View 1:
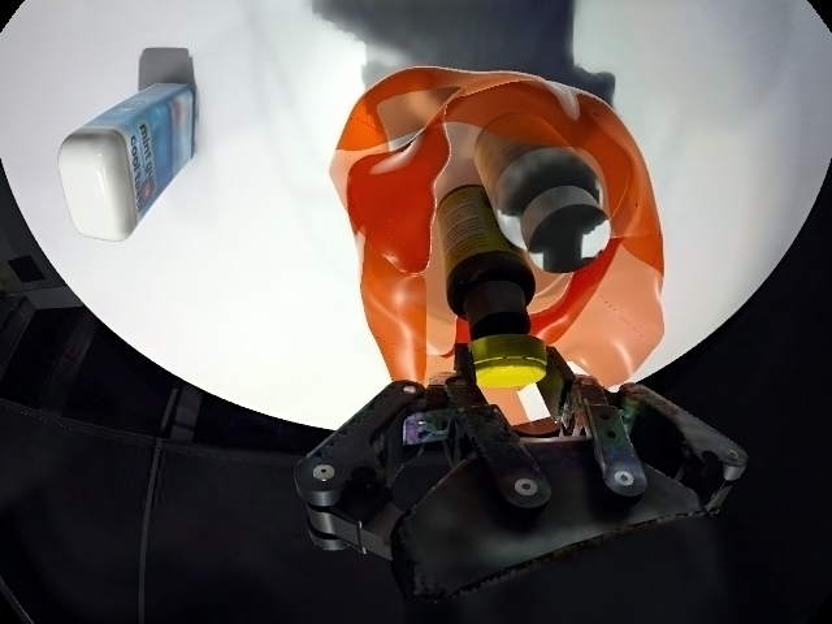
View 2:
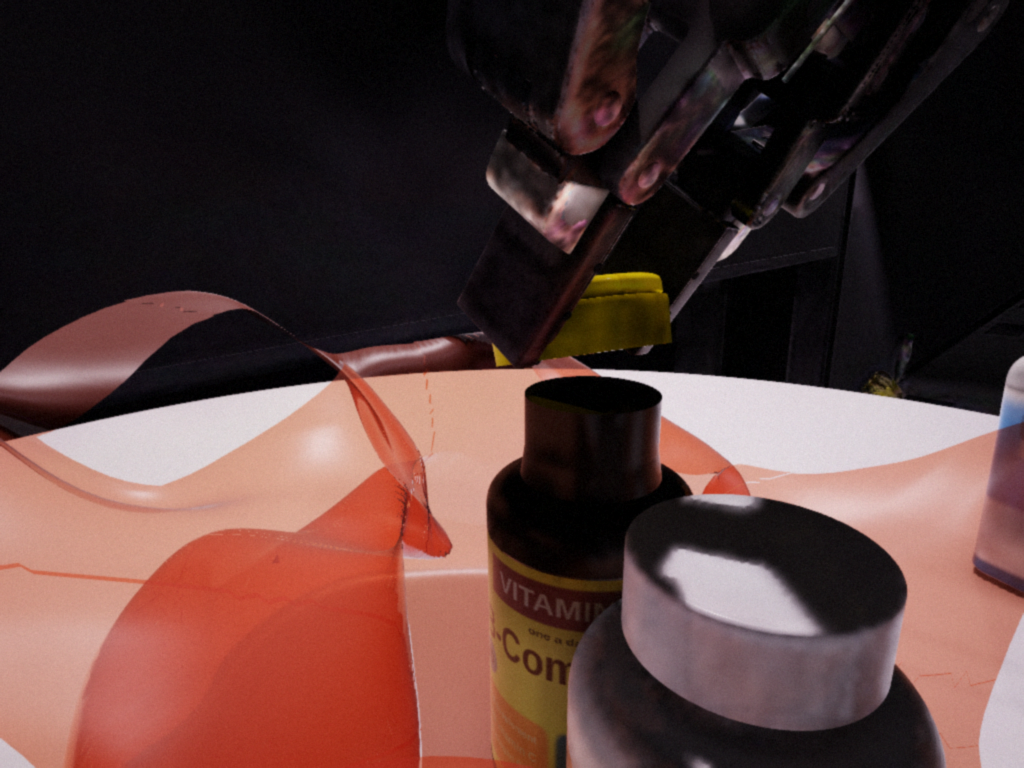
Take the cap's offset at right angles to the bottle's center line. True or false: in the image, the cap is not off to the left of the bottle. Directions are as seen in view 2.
False
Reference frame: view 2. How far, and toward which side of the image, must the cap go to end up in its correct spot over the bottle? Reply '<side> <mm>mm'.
right 2mm
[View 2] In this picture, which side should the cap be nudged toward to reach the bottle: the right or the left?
It should be nudged toward the right.
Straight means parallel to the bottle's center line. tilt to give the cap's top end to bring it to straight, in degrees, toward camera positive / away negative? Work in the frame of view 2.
+13°
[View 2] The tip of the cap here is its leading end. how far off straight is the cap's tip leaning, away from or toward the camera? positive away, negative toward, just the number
-13°
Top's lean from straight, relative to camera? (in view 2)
13° away from the camera.
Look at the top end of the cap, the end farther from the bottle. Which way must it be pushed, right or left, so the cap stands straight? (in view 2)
Right
